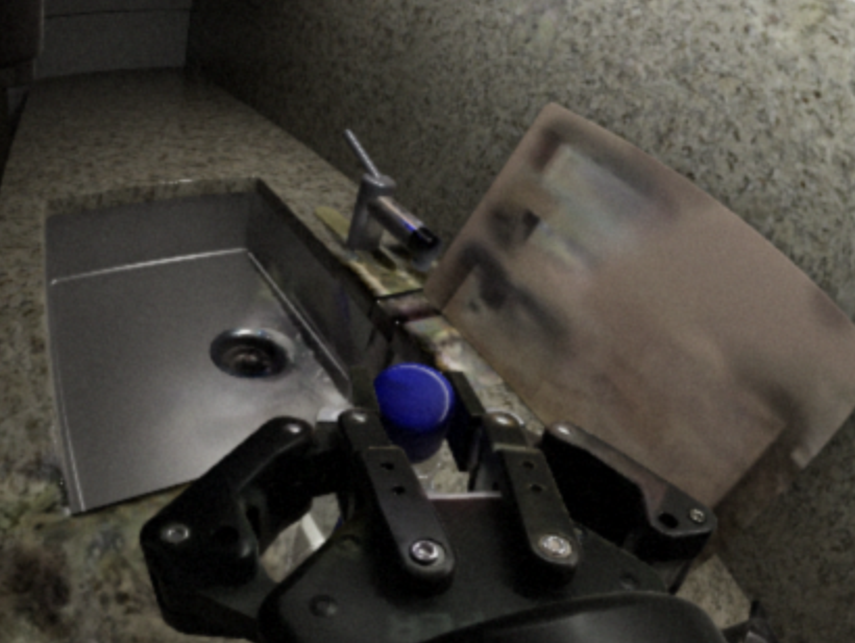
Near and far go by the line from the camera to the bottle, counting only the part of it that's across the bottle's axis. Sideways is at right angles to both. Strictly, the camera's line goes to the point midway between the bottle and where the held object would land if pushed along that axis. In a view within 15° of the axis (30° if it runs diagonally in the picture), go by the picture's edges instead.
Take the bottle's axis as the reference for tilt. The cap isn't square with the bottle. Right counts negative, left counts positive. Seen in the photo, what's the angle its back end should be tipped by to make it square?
-6°
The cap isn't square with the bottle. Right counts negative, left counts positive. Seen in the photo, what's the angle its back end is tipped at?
6°
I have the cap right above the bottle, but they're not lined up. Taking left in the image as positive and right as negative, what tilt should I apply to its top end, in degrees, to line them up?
-6°
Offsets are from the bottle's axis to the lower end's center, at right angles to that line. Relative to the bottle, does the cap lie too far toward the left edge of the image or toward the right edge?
It lies too far toward the left edge.
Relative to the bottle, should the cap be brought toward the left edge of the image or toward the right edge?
It should be brought toward the right edge.
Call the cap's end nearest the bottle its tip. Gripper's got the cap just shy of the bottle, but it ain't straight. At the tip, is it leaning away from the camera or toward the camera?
Away
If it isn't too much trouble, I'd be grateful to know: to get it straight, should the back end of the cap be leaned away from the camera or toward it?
Away
